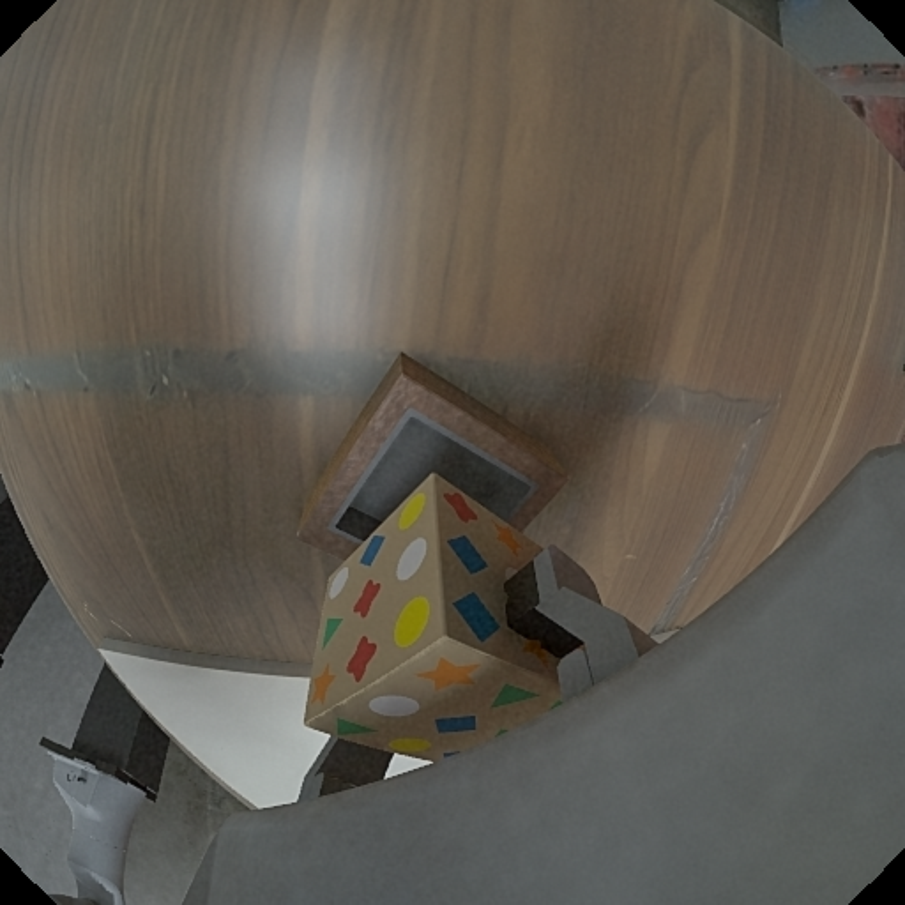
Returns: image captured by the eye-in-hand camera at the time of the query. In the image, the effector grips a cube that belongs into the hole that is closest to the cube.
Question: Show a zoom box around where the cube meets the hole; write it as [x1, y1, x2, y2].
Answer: [200, 320, 640, 760]
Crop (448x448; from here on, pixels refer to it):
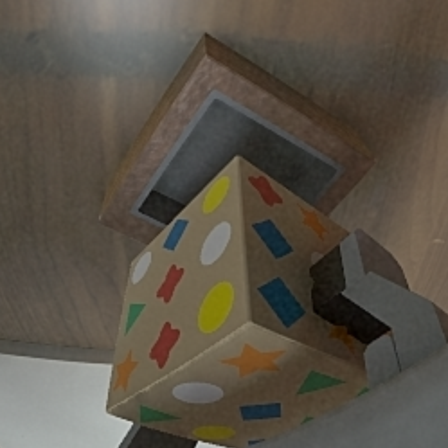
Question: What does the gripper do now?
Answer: Tilt the cube's back end 3° right, pivoting on its leading end. Twist it 6° counterclockwise, as seen from its back end. Move the cube 1.1 mm closer to the camera. Then guide it straight in.
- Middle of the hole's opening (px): (237,192)
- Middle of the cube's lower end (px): (247,254)
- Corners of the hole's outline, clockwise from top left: (215,97), (338,170), (254,262), (136,211)
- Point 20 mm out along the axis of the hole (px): (242,226)
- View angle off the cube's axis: 45°
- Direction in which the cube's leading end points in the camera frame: [-0.07, -0.49, 0.87]
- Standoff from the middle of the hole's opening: 32.4 mm
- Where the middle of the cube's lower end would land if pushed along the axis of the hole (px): (238,194)
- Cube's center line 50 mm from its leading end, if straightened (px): (271,395)
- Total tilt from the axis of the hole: 3°
